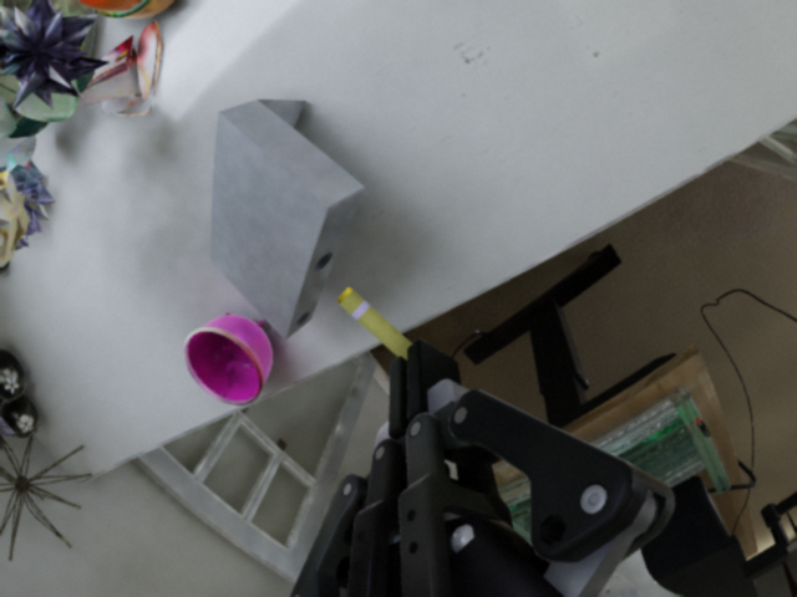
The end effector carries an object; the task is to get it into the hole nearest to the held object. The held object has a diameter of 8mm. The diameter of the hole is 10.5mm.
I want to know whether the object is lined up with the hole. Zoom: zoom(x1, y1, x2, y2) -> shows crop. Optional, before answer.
zoom(270, 240, 400, 370)
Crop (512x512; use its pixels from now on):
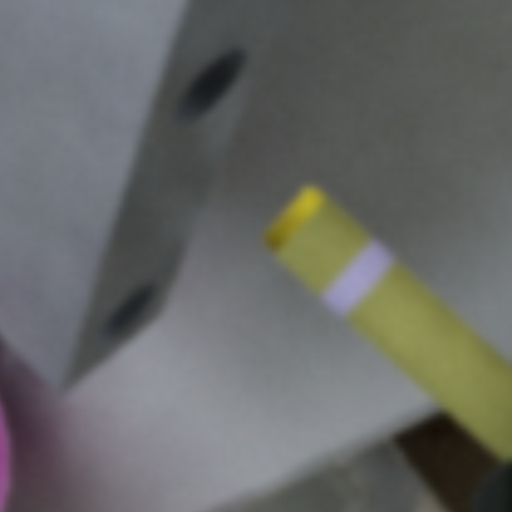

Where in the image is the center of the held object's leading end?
(285, 211)

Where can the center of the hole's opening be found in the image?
(209, 88)

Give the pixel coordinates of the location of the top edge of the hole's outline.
(245, 50)

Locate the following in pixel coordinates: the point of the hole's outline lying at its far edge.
(219, 99)

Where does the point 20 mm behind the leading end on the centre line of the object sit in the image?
(433, 347)

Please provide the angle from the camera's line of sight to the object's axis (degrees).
89 deg

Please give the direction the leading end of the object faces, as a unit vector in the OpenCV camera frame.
[-0.73, -0.67, -0.09]

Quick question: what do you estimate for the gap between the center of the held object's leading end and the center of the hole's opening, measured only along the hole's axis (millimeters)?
14 mm

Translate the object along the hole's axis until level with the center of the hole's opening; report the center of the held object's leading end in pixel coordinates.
(187, 118)

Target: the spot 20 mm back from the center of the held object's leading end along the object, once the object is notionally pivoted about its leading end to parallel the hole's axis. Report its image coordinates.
(431, 349)

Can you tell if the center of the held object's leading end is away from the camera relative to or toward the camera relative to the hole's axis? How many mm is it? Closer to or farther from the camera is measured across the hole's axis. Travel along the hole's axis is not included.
away, 2 mm

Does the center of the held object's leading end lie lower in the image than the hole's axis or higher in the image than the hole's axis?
lower

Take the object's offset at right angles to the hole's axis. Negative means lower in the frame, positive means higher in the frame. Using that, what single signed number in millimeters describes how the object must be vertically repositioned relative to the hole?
+4 mm

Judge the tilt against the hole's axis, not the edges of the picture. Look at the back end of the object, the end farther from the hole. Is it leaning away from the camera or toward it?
Away
